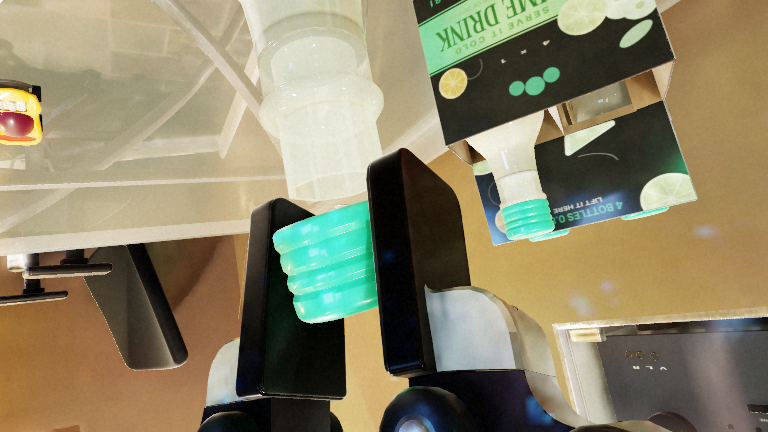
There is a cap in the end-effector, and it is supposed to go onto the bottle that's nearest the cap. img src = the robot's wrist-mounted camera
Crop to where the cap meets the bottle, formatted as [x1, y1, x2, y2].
[220, 140, 450, 370]
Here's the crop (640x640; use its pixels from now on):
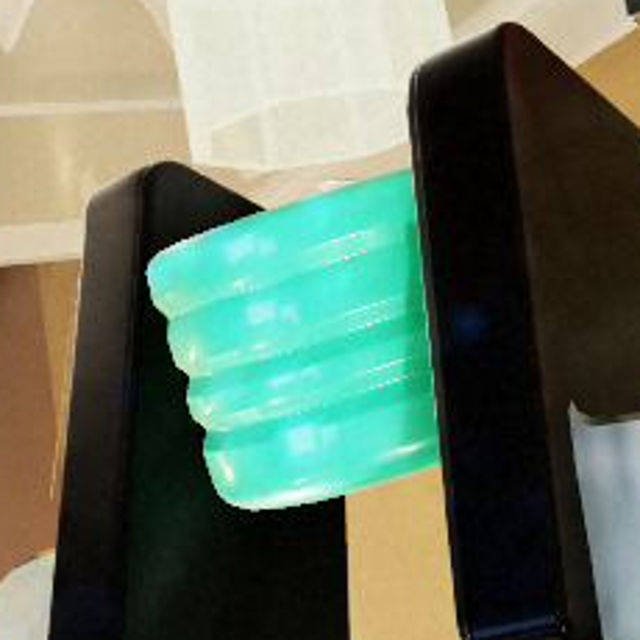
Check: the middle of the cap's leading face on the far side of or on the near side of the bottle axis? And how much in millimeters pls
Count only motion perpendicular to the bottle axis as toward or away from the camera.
2.3 mm to the near side
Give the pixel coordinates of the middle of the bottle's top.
(324, 130)
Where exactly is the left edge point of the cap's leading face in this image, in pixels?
(143, 261)
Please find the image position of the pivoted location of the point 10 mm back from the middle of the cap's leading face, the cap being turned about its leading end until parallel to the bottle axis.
(352, 347)
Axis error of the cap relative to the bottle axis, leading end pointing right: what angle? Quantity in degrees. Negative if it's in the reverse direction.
-7
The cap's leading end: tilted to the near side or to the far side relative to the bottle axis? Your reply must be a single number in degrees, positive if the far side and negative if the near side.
-9
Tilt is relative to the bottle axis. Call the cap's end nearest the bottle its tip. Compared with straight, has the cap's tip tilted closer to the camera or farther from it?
Closer to the camera.
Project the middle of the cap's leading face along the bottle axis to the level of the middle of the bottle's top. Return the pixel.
(311, 123)
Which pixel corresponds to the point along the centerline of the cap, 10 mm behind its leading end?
(370, 342)
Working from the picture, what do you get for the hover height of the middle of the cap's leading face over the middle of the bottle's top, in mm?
5.8
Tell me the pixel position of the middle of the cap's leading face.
(326, 203)
